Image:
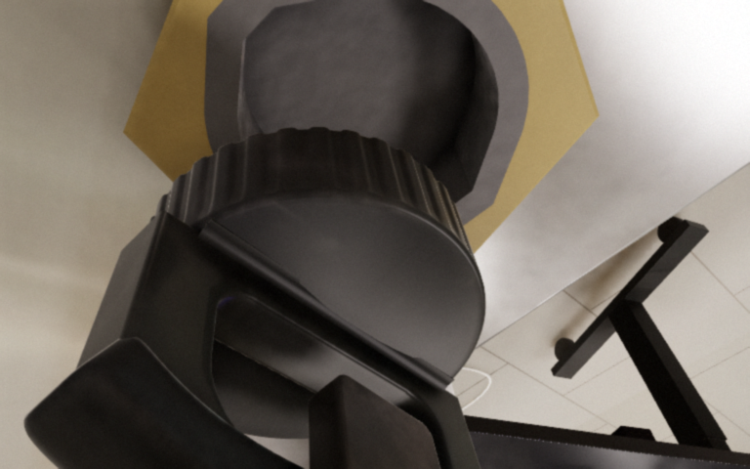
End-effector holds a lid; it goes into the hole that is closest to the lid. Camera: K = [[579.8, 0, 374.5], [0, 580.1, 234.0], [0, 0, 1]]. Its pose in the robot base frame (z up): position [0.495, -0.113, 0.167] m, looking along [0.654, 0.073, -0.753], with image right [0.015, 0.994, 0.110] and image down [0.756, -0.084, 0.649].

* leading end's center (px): [310, 264]
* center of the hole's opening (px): [371, 124]
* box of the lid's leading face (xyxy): [145, 124, 462, 367]
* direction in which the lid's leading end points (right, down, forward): [-0.13, -0.60, 0.79]
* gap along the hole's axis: 43.7 mm
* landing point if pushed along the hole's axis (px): [306, 157]

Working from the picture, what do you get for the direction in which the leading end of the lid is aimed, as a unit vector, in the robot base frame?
[0.06, -0.02, -1.00]

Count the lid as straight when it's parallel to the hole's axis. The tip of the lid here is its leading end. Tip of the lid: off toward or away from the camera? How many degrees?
Away, 3°

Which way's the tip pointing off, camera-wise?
Away from the camera.

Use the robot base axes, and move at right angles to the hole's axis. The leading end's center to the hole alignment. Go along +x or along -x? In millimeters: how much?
8.8 mm -x

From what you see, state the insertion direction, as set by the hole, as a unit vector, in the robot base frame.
[0.00, 0.00, -1.00]

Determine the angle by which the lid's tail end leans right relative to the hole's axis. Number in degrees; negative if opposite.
1

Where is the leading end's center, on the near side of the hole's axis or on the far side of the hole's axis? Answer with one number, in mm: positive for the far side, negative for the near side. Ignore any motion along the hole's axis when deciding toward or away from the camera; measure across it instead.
8.0

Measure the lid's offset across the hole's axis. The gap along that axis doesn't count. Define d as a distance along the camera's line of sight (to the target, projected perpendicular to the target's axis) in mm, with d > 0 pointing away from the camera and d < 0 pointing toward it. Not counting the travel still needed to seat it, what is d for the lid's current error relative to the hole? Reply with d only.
8.0

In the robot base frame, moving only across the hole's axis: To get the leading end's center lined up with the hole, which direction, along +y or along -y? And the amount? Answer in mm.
18.5 mm +y

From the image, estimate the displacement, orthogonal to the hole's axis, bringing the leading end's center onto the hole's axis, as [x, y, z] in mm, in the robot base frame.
[-8.8, 18.5, 0.0]

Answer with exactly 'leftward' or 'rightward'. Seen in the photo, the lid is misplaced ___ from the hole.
leftward

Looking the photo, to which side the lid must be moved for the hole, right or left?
Right
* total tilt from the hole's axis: 4°
